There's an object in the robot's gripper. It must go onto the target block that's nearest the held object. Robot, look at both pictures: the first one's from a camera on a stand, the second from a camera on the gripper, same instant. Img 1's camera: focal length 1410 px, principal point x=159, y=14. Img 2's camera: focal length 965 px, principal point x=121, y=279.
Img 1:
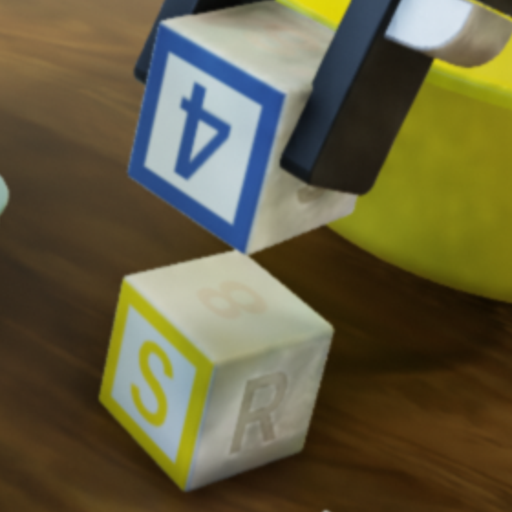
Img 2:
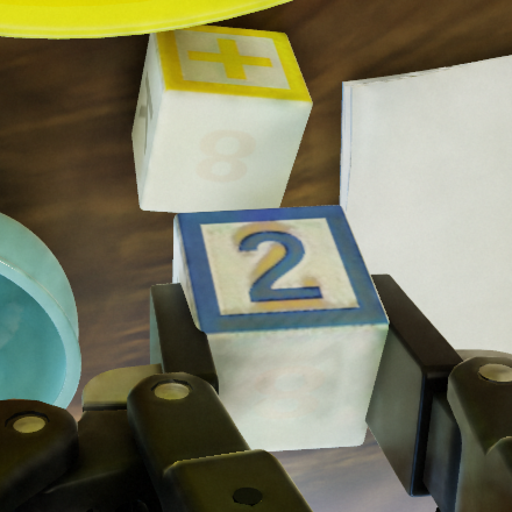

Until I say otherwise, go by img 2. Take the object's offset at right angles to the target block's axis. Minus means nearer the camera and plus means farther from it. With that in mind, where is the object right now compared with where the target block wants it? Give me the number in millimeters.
+7 mm

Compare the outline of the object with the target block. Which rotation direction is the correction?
Clockwise

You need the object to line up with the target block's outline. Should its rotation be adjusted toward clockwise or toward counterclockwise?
It should be adjusted toward clockwise.
